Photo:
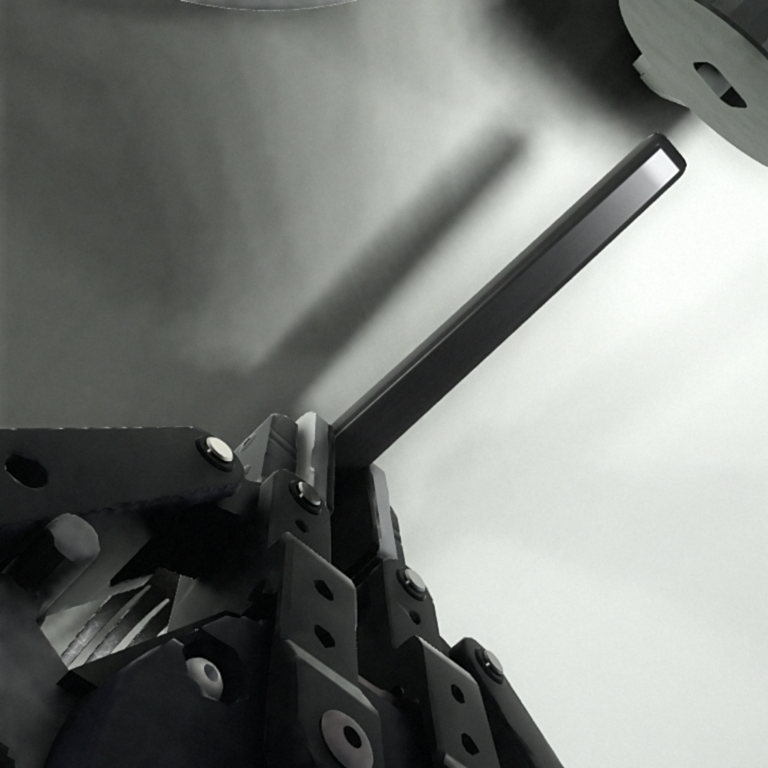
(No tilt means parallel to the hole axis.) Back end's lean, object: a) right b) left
b

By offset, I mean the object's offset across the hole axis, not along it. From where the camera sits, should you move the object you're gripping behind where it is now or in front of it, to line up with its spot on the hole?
Behind

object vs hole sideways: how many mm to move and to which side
2.1 mm, left

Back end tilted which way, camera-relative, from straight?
Away from the camera.

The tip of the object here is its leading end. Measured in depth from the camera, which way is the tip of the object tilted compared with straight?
Toward the camera
